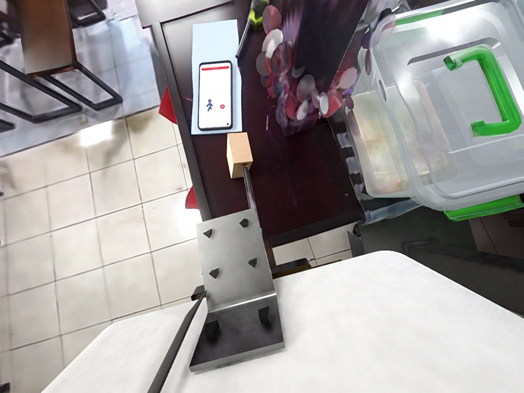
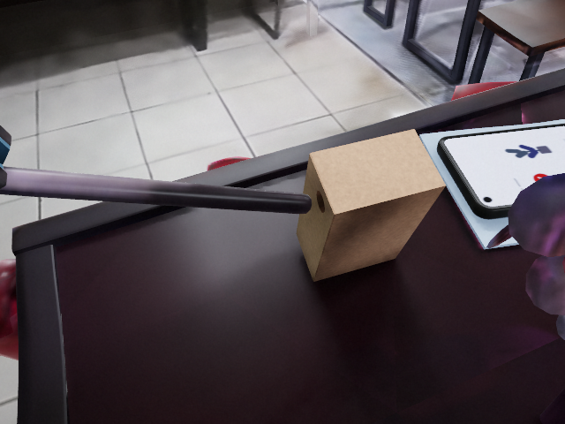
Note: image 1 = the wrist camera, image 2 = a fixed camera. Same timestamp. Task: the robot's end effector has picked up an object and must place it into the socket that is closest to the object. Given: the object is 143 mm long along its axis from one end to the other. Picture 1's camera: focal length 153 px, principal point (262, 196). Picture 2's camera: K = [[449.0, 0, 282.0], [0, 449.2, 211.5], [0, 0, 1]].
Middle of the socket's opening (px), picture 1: (244, 164)
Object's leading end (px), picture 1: (245, 167)
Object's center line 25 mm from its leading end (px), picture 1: (247, 179)
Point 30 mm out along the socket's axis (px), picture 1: (248, 182)
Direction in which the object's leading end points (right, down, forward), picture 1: [-0.20, -0.82, 0.54]
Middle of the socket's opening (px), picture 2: (320, 201)
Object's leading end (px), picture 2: (307, 204)
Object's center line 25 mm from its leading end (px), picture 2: (253, 199)
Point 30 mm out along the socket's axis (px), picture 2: (251, 219)
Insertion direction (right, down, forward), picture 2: [0.95, -0.24, 0.18]
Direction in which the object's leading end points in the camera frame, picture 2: [0.87, 0.06, 0.48]
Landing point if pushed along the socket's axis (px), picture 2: (320, 200)
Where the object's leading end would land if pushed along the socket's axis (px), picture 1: (244, 164)
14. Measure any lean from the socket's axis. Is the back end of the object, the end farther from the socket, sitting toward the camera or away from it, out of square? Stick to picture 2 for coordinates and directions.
Toward the camera
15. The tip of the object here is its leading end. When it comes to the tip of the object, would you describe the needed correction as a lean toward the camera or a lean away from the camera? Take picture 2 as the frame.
Toward
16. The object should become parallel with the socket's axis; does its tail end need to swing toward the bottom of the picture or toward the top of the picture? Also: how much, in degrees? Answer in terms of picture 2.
Down, 15.8°
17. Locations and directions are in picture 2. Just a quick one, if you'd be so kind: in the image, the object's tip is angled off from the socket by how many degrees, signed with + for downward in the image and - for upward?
+15.8°
